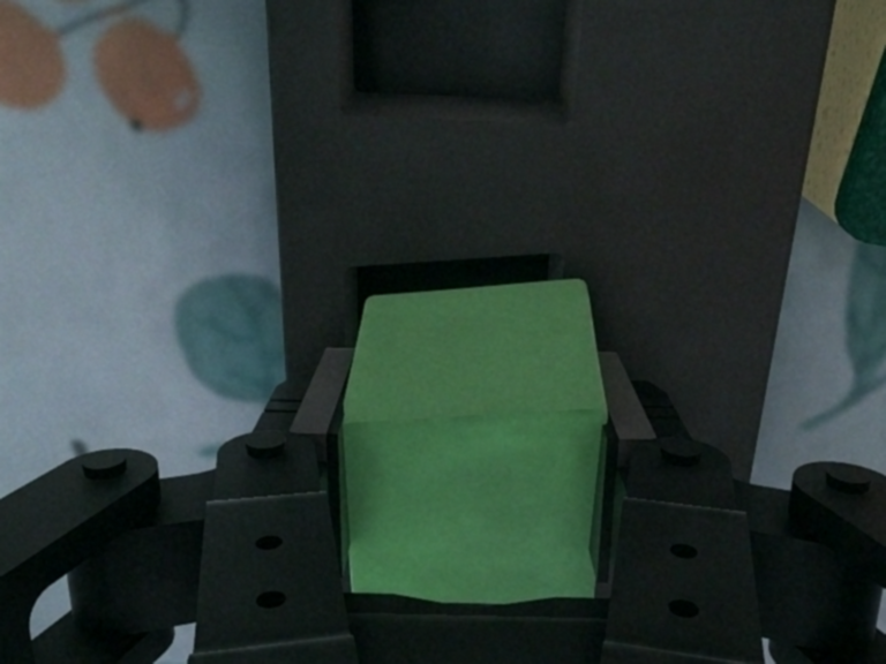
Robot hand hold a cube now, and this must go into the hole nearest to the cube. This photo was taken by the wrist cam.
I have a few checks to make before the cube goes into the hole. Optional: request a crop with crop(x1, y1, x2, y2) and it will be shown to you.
crop(290, 160, 720, 590)
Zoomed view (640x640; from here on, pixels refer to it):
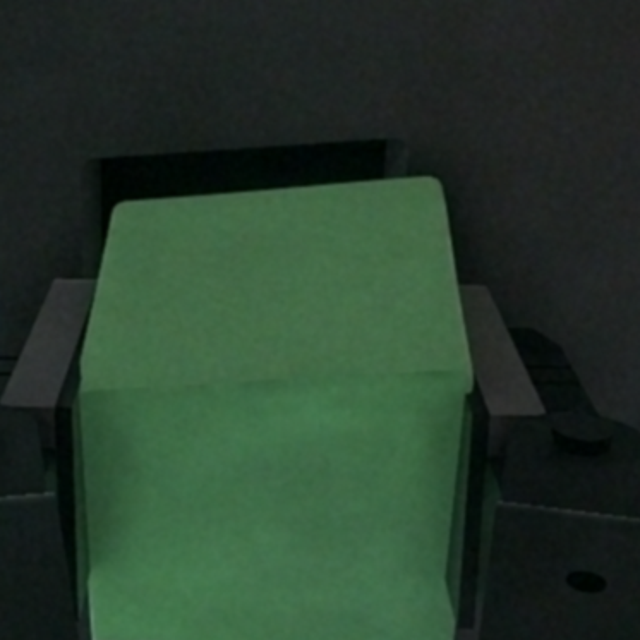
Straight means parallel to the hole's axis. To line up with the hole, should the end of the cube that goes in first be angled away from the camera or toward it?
away
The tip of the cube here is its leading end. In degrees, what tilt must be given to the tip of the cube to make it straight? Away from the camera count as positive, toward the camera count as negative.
+5.8°
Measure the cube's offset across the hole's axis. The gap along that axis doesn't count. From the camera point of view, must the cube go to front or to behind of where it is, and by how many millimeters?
To front, 2 mm
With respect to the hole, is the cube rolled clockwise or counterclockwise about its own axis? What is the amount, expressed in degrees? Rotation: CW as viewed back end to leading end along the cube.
Counterclockwise, 1.5°
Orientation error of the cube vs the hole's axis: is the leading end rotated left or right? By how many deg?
Right, 0.6°
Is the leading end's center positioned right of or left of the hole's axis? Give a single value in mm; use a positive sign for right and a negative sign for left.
4
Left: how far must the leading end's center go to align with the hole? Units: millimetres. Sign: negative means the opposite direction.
4
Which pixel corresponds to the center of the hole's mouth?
(240, 285)
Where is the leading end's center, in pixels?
(274, 313)
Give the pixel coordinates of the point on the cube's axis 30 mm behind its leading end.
(276, 469)
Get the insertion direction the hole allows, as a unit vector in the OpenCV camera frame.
[0.01, -0.40, 0.92]
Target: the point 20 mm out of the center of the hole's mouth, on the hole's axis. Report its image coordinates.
(239, 363)
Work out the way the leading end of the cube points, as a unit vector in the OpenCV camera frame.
[0.02, -0.49, 0.87]
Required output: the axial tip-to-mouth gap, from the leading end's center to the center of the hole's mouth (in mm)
3 mm
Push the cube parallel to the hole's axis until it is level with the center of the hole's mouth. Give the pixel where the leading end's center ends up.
(274, 302)
